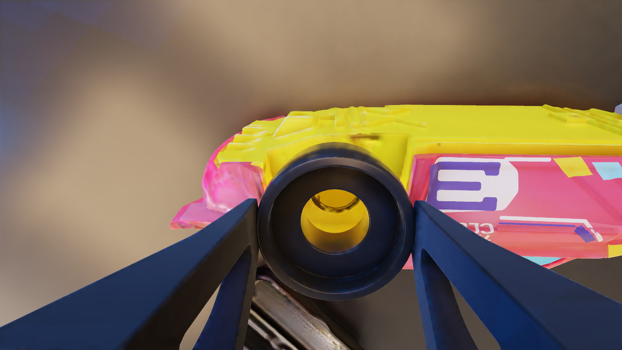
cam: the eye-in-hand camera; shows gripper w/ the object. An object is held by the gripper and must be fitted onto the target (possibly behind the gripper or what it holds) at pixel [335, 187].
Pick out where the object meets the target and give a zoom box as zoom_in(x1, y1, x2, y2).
zoom_in(210, 120, 400, 310)
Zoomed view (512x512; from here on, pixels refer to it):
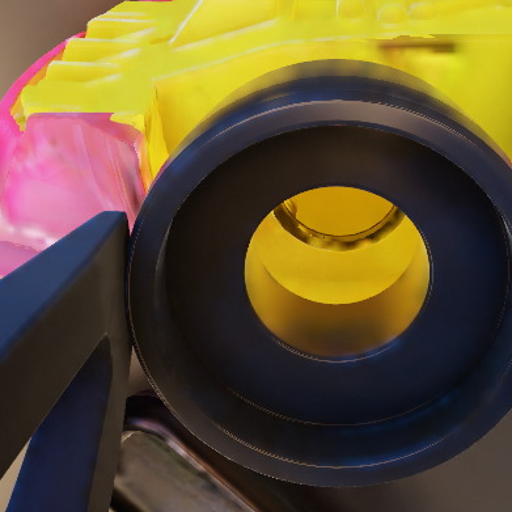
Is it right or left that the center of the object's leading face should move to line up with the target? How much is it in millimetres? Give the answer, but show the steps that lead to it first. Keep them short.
Leading end at [335, 226], target at [339, 182]
Gap along the axis ≈ 3.5 mm
Pushed straight on, it lands at [335, 216]
Its miss has a component of 3.6 px left
Scale that way ≈ 7.69 px/mm
Offset = 3.6 / 7.69 = 0.5 mm
Answer: 0.5 mm right
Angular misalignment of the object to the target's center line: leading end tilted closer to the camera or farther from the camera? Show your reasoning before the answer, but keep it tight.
If it were straight, the object would be seen about 23° from end-on
It's seen about 21° from end-on
Its rear end leans 23 - 21 = 2° closer to the camera, so its leading end points farther from the camera
Answer: Farther
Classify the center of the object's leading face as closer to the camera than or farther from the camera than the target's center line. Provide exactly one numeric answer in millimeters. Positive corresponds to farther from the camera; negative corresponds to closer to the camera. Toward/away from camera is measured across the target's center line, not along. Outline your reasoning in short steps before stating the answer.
Leading end at [335, 226], target at [339, 182]
Gap along the axis ≈ 3.5 mm
Pushed straight on, it lands at [335, 216]
Its miss has a component of 33.6 px farther from the camera
Scale that way ≈ 7.13 px/mm
Offset = 33.6 / 7.13 = 4.7 mm
Answer: 4.7
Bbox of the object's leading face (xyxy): [163, 56, 510, 381]
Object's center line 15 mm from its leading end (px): [336, 274]
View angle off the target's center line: 21°
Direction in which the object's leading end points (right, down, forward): [0.05, -0.29, 0.95]
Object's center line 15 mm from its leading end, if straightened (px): [335, 278]
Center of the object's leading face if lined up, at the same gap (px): [339, 192]
